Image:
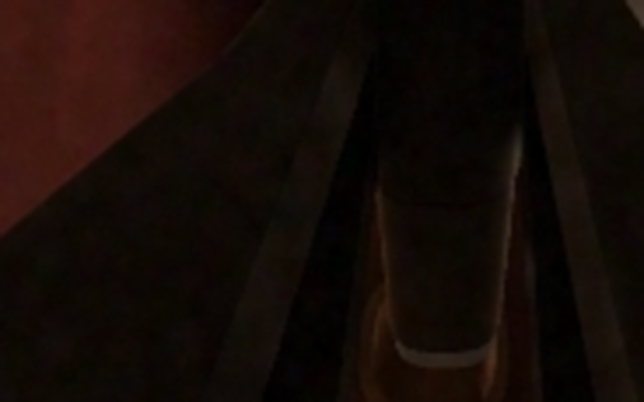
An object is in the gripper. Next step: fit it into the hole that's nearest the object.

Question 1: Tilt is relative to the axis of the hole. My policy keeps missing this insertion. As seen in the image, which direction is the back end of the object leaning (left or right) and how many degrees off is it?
Left, 5.4 degrees
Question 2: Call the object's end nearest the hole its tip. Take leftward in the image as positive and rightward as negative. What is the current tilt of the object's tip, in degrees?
-5.4°
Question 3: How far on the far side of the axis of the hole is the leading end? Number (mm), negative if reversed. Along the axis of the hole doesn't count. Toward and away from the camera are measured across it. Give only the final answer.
-4.5
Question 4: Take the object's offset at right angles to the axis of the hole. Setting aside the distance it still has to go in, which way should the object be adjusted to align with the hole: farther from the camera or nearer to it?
Farther
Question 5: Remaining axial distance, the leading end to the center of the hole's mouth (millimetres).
10.4 mm
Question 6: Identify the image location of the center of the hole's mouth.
(434, 344)
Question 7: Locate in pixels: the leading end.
(445, 319)
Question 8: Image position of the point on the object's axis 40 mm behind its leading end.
(447, 27)
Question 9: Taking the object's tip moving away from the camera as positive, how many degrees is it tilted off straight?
1.9°
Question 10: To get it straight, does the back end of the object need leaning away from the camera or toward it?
Away from the camera
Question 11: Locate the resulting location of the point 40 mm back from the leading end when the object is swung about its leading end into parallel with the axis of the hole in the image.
(488, 22)
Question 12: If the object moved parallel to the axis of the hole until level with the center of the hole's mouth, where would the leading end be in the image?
(436, 386)
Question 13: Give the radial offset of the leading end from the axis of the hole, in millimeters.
4.6 mm
